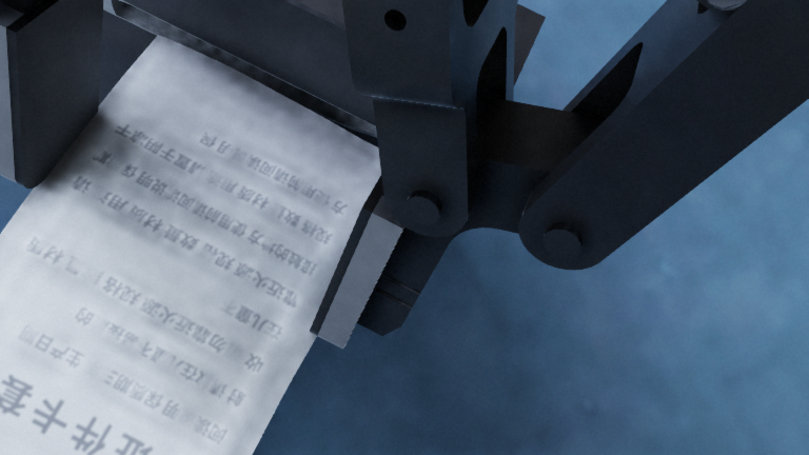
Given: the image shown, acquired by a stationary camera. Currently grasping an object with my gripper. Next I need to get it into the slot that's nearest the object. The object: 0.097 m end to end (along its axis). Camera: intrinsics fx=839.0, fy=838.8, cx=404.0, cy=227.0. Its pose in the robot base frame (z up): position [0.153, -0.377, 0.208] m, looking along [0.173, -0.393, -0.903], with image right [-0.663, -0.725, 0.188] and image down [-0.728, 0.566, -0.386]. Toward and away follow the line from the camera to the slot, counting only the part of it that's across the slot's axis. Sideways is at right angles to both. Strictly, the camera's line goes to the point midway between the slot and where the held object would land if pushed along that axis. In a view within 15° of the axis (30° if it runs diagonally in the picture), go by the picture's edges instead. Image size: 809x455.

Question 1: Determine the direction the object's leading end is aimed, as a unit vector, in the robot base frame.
[0.39, -0.92, 0.01]
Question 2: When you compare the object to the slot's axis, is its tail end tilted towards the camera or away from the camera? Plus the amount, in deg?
1° away
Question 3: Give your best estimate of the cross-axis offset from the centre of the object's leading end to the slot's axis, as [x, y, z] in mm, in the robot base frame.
[9.2, 4.1, -1.8]
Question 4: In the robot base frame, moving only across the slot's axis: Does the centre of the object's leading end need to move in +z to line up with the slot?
No
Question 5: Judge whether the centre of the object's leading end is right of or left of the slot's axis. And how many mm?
9.3 mm right
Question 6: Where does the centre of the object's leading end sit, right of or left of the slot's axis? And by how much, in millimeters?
9.3 mm right
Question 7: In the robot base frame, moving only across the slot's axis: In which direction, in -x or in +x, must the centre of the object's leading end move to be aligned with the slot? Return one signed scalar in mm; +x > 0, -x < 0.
9.2
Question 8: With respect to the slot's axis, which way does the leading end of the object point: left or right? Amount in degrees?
1° right
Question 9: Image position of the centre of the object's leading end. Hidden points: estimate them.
[281, 95]
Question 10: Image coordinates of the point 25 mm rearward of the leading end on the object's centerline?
[219, 194]
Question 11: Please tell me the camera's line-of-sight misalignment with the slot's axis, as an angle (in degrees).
61
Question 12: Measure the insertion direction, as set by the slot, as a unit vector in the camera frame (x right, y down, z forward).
[0.39, -0.81, 0.43]
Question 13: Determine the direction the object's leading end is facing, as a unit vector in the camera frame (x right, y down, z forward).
[0.41, -0.81, 0.42]
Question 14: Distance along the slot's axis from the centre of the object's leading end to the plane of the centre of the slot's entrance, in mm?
2.9 mm
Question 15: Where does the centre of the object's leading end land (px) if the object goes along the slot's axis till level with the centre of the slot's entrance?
[288, 85]
